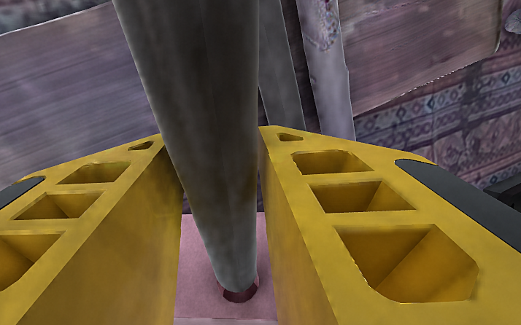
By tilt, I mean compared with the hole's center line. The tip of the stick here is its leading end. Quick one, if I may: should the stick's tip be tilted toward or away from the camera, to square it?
Toward
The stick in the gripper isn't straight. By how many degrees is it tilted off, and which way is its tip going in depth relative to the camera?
3°, tip away from the camera
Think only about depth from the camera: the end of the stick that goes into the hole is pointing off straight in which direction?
Away from the camera
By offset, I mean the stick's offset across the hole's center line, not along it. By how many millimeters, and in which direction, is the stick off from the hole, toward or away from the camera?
1.7 mm away from the camera
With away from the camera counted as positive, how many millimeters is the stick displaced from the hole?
1.7 mm
